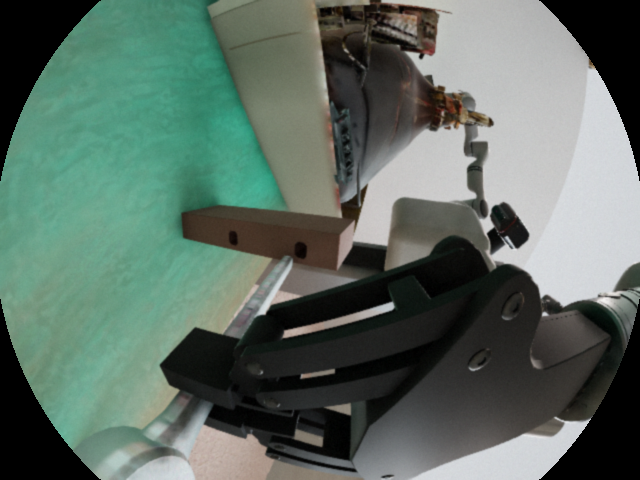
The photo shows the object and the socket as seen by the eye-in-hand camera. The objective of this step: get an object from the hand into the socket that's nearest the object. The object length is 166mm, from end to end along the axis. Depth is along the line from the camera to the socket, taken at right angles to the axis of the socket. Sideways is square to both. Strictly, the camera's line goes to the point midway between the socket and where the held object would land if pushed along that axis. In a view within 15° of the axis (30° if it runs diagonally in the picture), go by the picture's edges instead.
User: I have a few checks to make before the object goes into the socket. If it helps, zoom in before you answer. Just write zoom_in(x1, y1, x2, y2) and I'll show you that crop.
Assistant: zoom_in(230, 210, 330, 310)
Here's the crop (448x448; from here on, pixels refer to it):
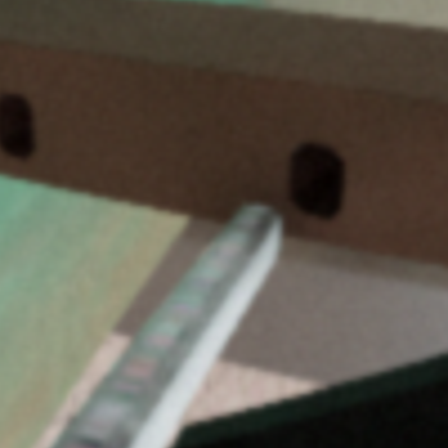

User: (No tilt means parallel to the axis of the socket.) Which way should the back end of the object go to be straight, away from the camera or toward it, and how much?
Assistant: Away from the camera, 11 degrees.

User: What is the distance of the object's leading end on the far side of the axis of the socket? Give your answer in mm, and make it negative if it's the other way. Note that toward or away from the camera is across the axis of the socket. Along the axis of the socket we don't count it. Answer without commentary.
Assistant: 11
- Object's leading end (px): (259, 231)
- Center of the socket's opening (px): (315, 181)
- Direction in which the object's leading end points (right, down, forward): [0.09, -0.24, 0.97]
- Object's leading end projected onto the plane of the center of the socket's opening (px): (269, 223)
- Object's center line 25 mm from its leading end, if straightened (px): (177, 294)
